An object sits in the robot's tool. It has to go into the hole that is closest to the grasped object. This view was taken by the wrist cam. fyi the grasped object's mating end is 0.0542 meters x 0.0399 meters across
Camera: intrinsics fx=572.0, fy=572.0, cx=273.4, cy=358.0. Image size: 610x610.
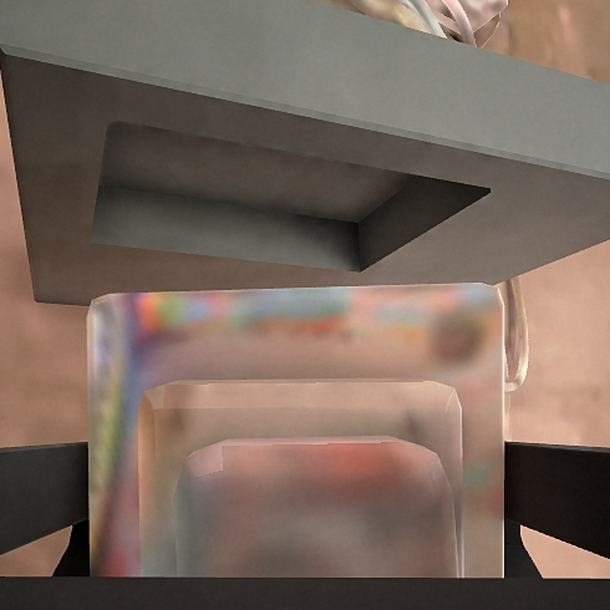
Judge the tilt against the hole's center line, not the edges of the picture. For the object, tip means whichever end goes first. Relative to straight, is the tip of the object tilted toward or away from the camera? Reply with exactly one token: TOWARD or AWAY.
TOWARD
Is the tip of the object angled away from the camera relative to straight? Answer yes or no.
no
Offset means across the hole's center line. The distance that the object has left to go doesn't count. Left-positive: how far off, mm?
-3 mm
